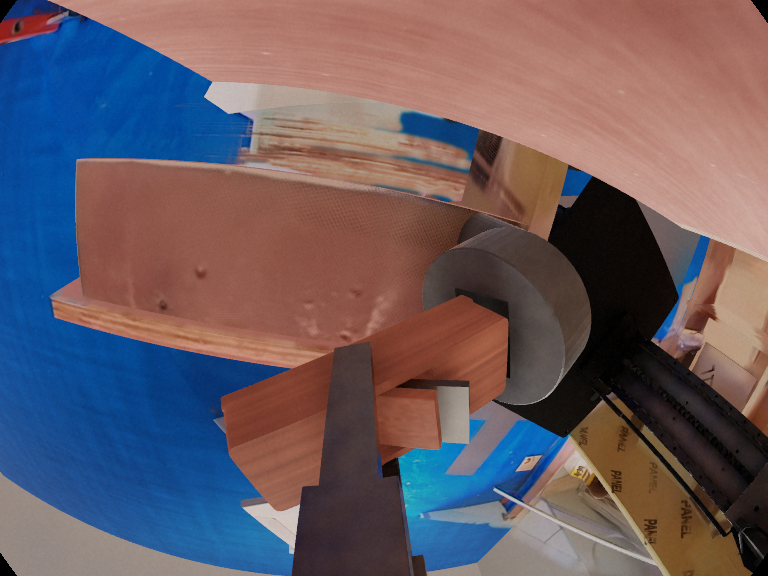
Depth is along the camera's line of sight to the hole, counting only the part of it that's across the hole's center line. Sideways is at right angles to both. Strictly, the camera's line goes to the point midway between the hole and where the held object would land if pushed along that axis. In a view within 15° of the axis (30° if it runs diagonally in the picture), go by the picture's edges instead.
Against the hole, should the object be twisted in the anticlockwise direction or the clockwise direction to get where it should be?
anticlockwise
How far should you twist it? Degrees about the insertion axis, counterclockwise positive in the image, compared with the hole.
+2
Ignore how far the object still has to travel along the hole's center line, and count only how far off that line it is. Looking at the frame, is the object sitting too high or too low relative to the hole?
Too low
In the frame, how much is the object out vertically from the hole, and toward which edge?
3.6 mm, toward the bottom edge
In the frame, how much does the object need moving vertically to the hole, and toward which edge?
3.6 mm, toward the top edge
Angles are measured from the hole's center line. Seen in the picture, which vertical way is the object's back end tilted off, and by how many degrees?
Up, 8°
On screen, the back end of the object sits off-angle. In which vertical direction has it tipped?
Up
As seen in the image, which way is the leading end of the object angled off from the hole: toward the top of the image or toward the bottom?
bottom
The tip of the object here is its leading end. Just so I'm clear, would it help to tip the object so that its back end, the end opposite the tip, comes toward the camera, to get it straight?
Yes
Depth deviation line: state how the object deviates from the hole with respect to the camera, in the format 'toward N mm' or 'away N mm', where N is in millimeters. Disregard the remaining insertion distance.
toward 2.7 mm
